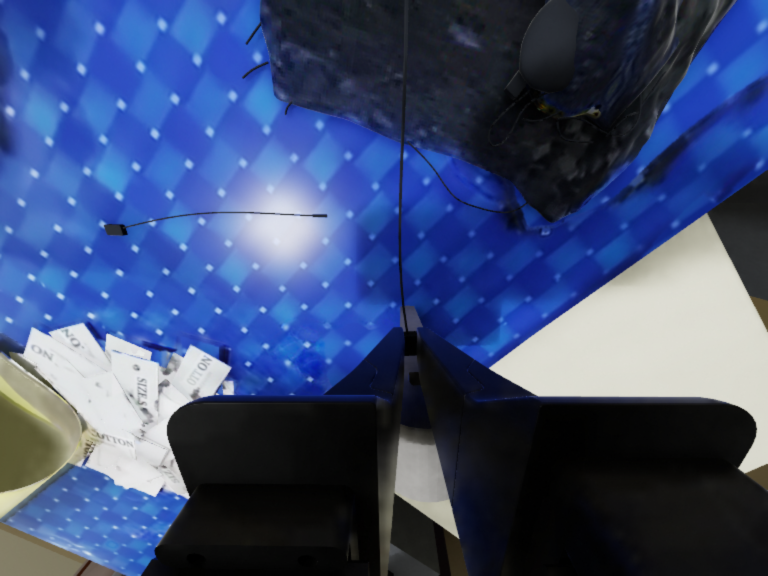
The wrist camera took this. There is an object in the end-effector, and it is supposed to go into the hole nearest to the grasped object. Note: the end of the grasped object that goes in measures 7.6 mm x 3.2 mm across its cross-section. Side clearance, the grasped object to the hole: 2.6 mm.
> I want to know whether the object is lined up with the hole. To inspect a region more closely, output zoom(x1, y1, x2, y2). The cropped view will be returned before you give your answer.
zoom(360, 280, 480, 400)
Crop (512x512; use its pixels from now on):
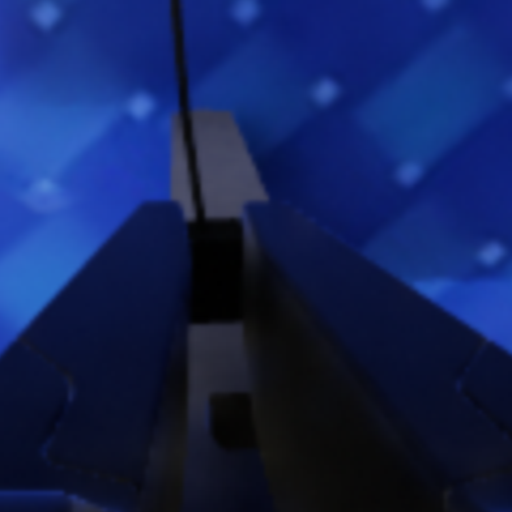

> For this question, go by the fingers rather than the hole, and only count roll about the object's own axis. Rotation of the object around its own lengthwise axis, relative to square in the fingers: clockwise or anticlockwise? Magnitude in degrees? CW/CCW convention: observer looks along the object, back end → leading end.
Anticlockwise, 3°

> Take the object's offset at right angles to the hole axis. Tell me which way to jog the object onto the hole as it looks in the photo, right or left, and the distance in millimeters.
Right, 5 millimeters

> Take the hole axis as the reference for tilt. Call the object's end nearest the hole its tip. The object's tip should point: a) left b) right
b

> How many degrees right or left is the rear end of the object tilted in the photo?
4° right.

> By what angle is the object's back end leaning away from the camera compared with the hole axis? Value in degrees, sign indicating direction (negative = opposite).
-8

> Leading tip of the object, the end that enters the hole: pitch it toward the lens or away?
Toward the lens

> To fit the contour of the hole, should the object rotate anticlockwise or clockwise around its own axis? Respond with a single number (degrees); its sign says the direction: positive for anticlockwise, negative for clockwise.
-2

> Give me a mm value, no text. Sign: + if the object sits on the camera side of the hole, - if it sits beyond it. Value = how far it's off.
-2

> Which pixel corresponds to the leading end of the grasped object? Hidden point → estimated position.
(209, 314)

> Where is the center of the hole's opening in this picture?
(265, 418)

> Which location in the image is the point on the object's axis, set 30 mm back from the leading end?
(220, 58)

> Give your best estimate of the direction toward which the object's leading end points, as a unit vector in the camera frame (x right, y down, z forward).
[0.02, 0.88, 0.48]

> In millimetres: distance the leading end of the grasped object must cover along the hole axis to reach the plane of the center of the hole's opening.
11 mm

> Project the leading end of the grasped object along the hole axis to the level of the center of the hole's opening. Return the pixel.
(212, 401)

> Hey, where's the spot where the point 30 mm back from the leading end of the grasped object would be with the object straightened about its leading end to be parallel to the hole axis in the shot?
(199, 38)

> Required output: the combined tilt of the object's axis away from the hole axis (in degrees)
9°
